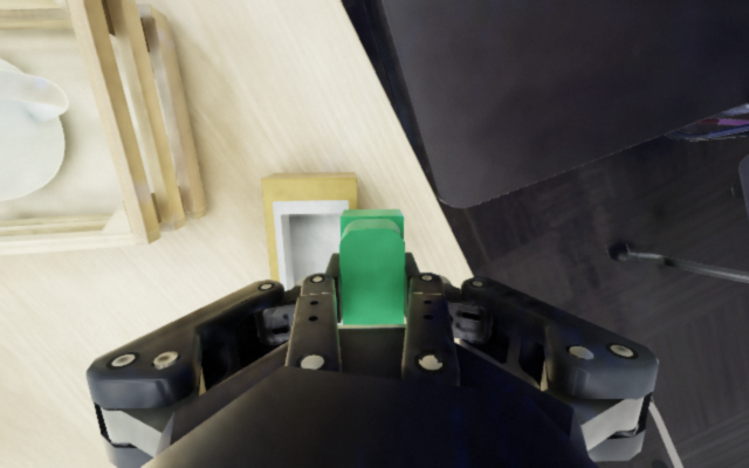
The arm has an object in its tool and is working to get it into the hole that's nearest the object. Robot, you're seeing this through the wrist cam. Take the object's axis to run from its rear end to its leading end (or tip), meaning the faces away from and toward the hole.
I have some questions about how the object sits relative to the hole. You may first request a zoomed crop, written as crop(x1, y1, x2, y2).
crop(190, 70, 500, 380)
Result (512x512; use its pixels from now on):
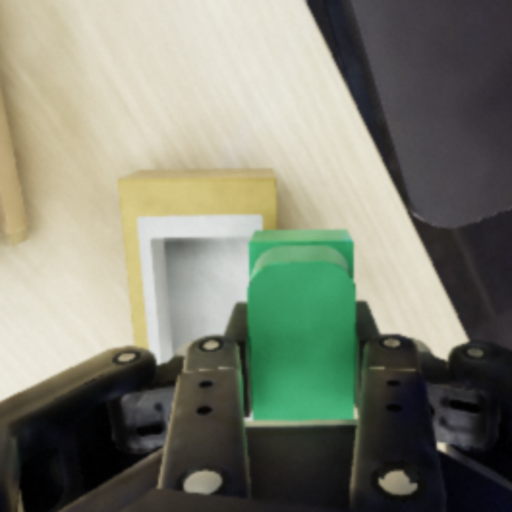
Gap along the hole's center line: 4.4 mm
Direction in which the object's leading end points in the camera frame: [-0.01, -0.25, 0.97]
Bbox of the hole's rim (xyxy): [150, 236, 257, 413]
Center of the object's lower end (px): (302,320)
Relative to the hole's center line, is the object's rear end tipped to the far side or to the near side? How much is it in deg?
Near side, 1 degree
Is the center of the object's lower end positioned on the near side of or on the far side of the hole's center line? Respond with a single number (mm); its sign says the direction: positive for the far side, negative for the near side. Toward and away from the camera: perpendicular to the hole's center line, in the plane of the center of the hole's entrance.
-4.6
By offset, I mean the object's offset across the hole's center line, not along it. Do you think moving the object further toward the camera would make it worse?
Yes
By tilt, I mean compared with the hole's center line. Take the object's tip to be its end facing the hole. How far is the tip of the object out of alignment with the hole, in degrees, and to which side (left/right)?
5 degrees, right
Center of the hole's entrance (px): (206,328)
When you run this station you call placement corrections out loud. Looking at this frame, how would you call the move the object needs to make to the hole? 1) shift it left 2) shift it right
1
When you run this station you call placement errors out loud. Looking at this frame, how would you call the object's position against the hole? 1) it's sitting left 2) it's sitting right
2
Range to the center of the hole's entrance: 18.1 cm
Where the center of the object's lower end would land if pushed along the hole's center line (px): (301,315)
